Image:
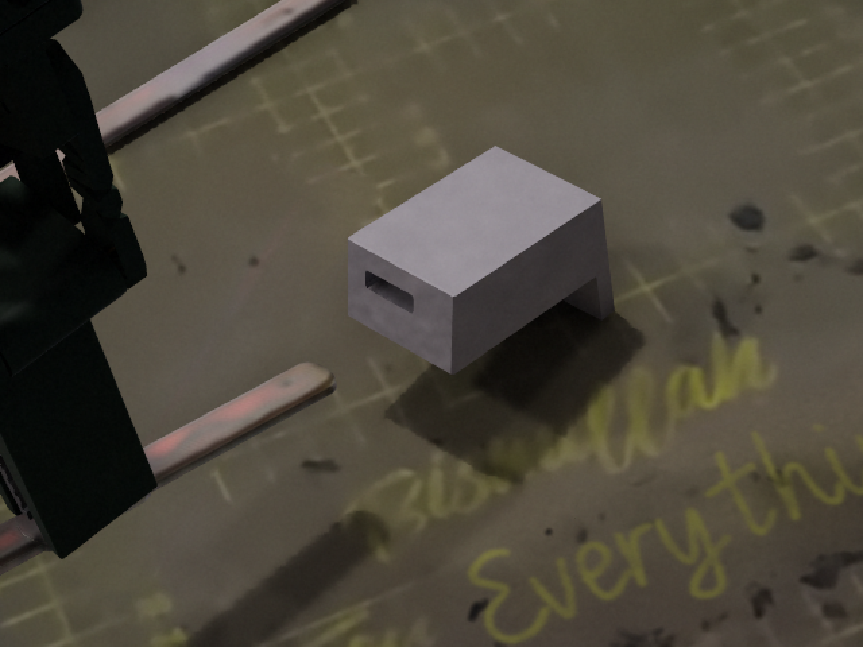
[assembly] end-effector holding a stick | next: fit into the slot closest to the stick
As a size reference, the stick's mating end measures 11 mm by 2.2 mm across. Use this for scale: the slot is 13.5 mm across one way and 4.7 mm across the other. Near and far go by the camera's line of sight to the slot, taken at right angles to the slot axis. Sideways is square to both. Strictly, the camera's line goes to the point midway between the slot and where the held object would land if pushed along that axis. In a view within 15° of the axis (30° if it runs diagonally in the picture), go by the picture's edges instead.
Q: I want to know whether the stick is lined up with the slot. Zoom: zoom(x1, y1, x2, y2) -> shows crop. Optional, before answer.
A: zoom(110, 190, 530, 610)
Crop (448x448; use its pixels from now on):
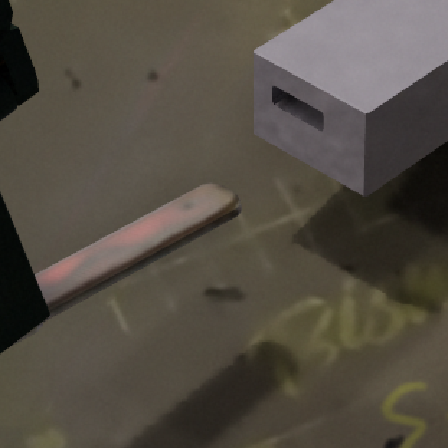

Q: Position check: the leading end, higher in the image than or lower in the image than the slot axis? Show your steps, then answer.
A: Leading end at [232, 193], slot at [297, 108]
Gap along the axis ≈ 21.7 mm
Pushed straight in, it lands at [309, 142]
Its miss has a component of 35.4 px toward the bottom of the picture
Scale that way ≈ 5.15 px/mm
Offset = 35.4 / 5.15 = 6.9 mm
=> lower

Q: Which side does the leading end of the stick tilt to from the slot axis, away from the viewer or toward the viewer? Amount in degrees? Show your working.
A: Leading end at [232, 193]
30 mm back along its center line: [104, 263]
If it were straight, that would be at [119, 268]
The difference has a component of 12.3 px away from the viewer
At about 2.84 px/mm, that's 12.3 / 2.84 = 4.3 mm
Its rear end leans asin(4.3 / 30) = 8° that way, so its leading end points toward the viewer
=> 8° toward

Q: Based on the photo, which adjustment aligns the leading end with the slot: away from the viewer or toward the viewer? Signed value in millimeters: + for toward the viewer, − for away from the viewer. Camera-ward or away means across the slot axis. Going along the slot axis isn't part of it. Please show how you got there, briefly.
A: Leading end at [232, 193], slot at [297, 108]
Gap along the axis ≈ 21.7 mm
Pushed straight in, it lands at [309, 142]
Its miss has a component of 8.6 px away from the viewer
Scale that way ≈ 3.04 px/mm
Offset = 8.6 / 3.04 = 2.8 mm
=> 2.8

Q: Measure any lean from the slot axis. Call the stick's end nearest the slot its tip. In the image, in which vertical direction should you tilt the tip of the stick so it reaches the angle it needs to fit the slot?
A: Up

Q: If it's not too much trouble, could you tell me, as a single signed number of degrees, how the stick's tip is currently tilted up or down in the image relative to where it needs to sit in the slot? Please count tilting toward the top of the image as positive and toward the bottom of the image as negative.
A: -4°
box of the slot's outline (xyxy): [272, 84, 323, 132]
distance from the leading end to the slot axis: 7.4 mm
